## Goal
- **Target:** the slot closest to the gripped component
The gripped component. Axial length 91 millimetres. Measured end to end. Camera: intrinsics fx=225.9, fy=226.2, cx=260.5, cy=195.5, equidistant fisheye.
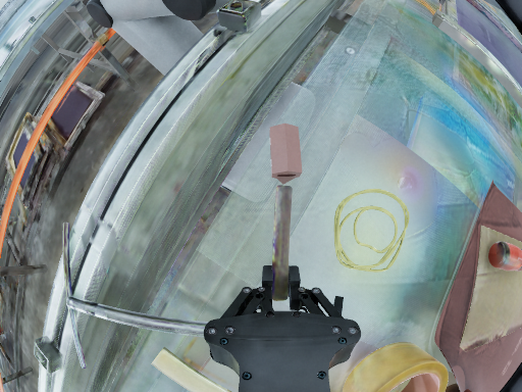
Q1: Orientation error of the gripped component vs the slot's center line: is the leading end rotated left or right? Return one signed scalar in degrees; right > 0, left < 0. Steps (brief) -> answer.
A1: Leading end at [284, 185]
50 mm back along its center line: [281, 250]
If it were straight, that would be at [286, 250]
The difference has a component of 4.9 px left
At about 1.31 px/mm, that's 4.9 / 1.31 = 3.7 mm
Its tail end leans asin(3.7 / 50) = 4° that way, so its leading end points right
Answer: 4

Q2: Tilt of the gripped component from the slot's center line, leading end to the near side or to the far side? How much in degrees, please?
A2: 1 degree to the near side

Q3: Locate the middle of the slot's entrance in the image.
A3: [286, 175]

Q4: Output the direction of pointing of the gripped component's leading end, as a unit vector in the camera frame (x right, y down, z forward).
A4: [0.04, -0.99, 0.13]

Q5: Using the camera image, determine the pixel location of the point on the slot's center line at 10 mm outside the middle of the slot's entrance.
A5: [287, 187]

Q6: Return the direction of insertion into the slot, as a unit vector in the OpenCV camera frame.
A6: [-0.03, -0.99, 0.16]

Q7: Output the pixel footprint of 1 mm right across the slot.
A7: 1.3

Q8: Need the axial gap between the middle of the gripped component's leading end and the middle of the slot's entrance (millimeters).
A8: 7.7

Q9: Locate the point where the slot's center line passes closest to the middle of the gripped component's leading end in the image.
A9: [287, 185]

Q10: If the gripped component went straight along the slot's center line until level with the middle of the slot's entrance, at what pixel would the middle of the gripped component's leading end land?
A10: [283, 176]
